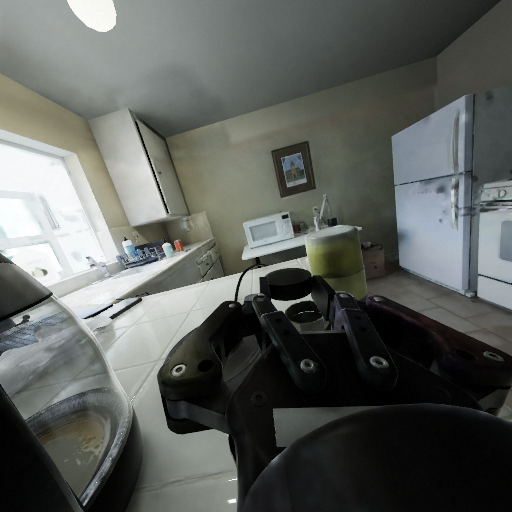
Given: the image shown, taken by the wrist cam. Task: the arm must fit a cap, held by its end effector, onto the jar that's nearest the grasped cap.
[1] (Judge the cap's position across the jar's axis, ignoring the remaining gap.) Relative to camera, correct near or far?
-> Near

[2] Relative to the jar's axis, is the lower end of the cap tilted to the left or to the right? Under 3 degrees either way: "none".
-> left

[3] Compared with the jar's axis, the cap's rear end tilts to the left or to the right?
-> right

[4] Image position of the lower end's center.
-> (288, 289)

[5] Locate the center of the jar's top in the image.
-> (305, 311)

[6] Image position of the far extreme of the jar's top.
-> (302, 300)

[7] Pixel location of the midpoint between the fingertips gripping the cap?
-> (288, 285)

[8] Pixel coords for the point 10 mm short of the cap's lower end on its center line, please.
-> (287, 279)

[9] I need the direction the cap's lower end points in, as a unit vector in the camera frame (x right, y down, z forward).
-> [0.17, 0.96, 0.24]

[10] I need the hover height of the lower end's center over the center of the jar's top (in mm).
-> 20.1

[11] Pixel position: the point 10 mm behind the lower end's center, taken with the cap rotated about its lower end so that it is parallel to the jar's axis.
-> (286, 280)

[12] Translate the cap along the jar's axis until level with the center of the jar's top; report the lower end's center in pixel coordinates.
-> (292, 308)
